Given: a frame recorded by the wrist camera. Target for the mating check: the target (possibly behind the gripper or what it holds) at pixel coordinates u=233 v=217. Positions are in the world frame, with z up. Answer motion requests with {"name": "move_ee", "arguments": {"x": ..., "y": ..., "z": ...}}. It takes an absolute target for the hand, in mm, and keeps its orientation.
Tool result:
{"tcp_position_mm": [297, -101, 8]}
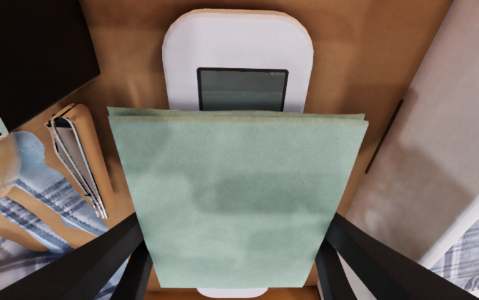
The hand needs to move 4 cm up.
{"name": "move_ee", "arguments": {"x": 297, "y": -101, "z": 48}}
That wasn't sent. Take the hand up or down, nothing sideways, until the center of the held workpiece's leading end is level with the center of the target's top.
{"name": "move_ee", "arguments": {"x": 297, "y": -101, "z": 7}}
